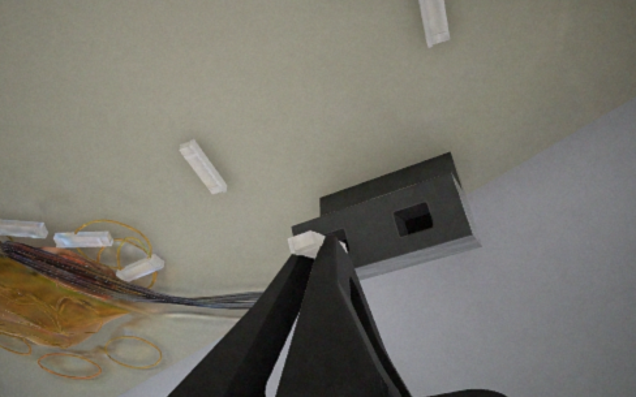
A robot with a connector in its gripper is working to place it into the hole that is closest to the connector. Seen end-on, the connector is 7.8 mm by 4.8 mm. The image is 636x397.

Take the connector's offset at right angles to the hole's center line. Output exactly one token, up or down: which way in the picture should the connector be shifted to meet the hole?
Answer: up
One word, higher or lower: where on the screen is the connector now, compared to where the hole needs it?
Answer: lower
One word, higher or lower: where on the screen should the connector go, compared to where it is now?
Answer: higher
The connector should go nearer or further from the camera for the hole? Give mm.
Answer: Further, 9.2 mm.
